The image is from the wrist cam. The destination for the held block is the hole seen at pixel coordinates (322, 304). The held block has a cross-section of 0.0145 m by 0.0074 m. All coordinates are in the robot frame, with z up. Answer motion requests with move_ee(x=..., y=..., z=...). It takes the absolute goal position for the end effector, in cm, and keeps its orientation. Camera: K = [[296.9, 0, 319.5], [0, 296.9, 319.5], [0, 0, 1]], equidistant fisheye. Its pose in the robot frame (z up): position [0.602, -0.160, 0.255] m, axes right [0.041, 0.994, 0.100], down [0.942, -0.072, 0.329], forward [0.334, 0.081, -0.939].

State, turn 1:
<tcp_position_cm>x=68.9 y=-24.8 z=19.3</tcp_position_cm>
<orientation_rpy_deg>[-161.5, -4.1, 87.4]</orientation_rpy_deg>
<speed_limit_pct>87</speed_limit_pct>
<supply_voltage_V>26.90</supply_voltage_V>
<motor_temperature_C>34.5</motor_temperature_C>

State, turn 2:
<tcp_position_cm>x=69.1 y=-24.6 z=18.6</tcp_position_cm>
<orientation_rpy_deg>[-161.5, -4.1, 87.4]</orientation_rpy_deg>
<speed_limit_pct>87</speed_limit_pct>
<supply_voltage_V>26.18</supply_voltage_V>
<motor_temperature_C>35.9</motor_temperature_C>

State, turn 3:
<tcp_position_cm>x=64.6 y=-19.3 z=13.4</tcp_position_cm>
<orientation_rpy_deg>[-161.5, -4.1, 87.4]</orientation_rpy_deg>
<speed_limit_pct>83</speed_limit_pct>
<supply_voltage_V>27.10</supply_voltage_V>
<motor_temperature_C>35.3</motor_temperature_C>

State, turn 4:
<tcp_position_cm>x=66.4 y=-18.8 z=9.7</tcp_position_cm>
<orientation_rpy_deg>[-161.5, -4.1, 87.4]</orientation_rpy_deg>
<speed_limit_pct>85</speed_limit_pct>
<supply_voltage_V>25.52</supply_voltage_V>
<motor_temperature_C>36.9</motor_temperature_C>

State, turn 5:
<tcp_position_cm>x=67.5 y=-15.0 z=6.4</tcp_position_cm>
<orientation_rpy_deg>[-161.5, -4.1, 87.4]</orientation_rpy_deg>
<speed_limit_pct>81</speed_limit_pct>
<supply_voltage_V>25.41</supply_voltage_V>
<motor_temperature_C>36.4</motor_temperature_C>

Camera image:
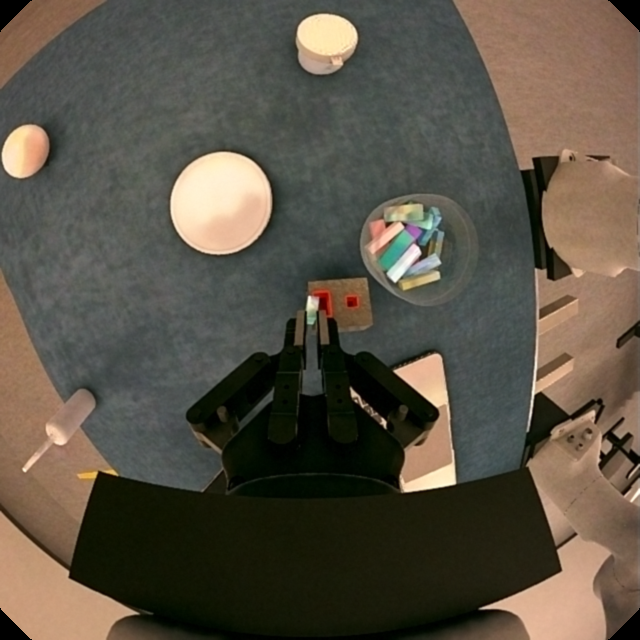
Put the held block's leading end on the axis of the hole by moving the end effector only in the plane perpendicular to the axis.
move_ee(x=66.7, y=-13.8, z=6.0)
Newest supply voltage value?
25.41 V
